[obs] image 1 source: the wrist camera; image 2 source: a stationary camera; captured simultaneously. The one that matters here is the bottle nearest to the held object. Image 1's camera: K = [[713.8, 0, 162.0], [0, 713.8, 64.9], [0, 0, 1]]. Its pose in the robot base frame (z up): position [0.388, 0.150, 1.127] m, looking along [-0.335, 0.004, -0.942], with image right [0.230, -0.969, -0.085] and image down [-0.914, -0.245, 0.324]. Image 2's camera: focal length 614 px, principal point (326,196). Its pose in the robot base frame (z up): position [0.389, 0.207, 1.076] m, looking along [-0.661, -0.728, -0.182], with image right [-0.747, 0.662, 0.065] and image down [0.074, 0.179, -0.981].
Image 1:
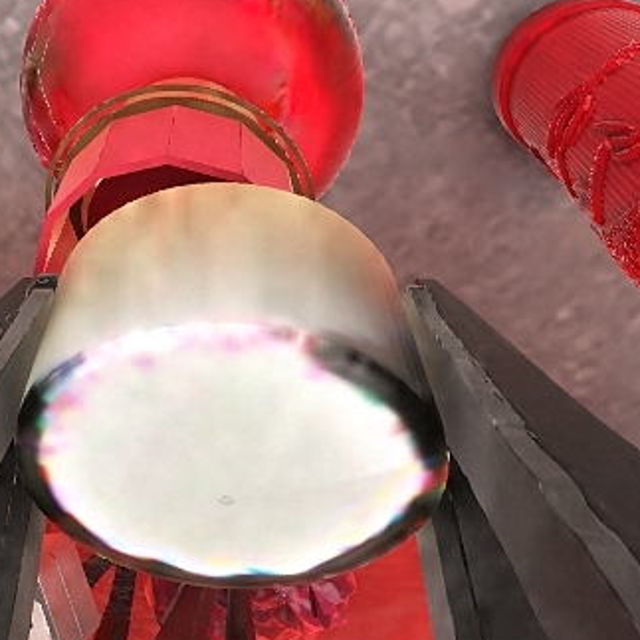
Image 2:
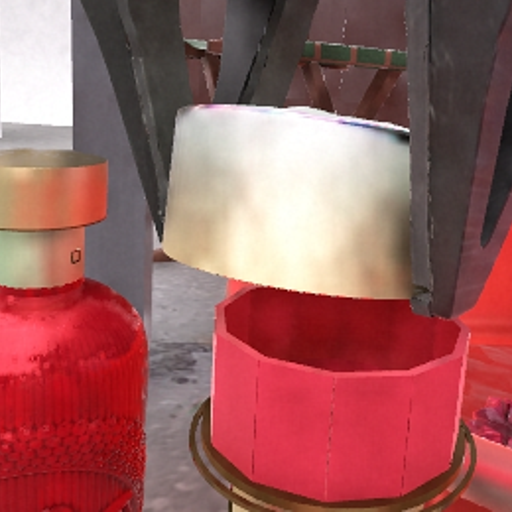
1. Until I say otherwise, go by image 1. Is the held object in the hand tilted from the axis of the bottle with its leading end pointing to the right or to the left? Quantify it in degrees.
left, 1°
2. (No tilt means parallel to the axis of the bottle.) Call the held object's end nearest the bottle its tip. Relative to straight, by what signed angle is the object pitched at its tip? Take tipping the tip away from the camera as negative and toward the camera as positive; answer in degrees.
+9°
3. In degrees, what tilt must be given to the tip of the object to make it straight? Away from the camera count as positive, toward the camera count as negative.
+9°
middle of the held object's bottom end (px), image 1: (224,315)
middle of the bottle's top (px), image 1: (170,282)
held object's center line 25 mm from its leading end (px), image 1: (224,502)
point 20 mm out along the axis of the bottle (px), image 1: (157,386)
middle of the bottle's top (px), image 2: (341,316)
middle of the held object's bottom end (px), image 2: (304,266)
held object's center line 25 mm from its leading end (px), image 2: (327,114)
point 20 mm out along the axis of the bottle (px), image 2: (350,192)
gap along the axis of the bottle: 6 mm
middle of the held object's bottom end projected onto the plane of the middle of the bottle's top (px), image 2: (302,304)
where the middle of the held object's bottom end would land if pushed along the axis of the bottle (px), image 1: (225,285)
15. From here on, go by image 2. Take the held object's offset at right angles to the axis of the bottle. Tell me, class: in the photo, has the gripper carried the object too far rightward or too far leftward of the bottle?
It has carried it too far leftward.
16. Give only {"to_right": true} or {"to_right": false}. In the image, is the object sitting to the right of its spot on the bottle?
{"to_right": false}
